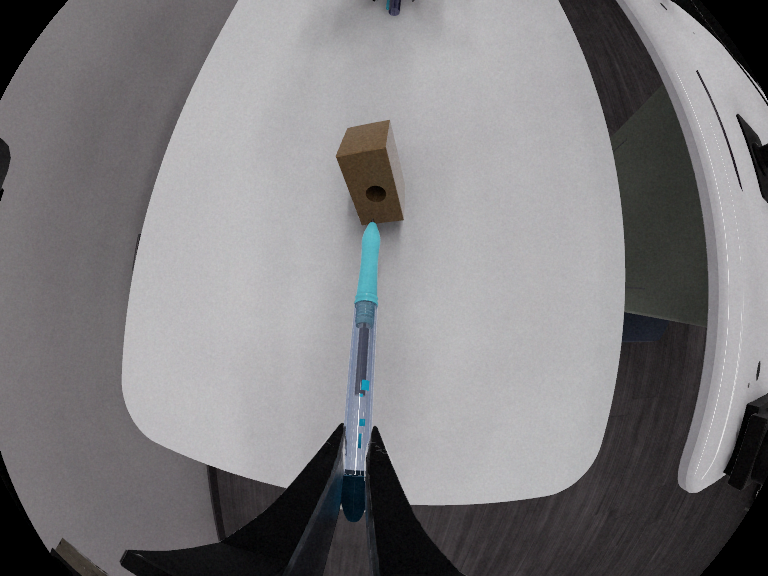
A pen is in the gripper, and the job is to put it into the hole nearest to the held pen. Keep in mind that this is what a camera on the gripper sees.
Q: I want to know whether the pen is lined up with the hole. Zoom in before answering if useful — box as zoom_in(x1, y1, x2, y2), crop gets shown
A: zoom_in(320, 160, 420, 260)
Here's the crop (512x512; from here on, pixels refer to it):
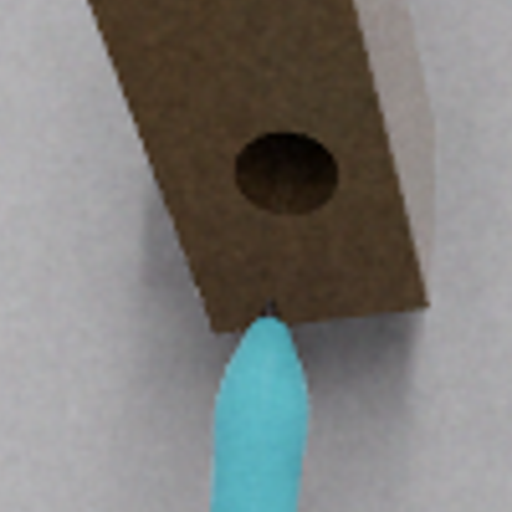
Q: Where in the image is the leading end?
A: [271, 299]
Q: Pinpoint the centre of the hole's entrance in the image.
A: [286, 174]
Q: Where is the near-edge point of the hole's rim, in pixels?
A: [292, 132]
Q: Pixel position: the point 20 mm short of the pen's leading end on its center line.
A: [259, 438]
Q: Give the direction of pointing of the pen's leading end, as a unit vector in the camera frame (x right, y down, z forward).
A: [0.03, -0.83, 0.55]
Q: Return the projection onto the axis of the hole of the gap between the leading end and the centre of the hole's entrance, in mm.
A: 9.5 mm
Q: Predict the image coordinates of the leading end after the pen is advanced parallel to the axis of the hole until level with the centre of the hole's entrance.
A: [279, 243]
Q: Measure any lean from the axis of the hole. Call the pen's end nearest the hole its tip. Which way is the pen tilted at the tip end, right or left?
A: Left
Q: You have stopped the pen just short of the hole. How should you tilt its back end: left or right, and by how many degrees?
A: Left, 2°
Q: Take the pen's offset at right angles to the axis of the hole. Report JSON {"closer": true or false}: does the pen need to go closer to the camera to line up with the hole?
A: {"closer": true}
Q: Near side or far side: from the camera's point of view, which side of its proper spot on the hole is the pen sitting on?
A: Far side
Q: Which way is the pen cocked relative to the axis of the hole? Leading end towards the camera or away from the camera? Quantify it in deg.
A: towards, 1°
